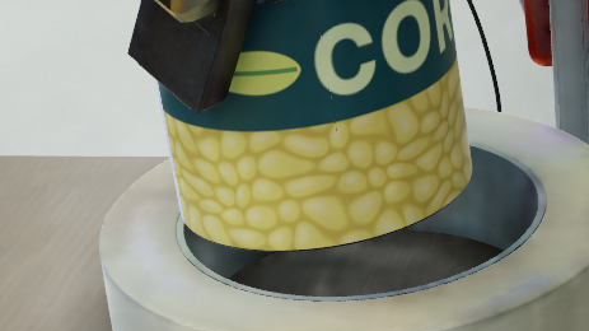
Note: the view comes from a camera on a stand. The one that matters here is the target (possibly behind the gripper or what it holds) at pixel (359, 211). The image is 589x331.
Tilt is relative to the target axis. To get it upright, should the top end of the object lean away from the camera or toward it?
toward
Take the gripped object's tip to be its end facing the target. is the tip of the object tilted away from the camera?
no
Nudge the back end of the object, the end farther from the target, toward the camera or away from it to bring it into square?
Toward the camera
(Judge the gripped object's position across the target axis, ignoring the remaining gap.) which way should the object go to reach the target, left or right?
right
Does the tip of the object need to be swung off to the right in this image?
No.
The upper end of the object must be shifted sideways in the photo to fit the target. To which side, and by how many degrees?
Right, 3°
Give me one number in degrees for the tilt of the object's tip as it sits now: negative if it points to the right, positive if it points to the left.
-3°
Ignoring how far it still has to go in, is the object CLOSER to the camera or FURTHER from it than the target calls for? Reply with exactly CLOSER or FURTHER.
FURTHER
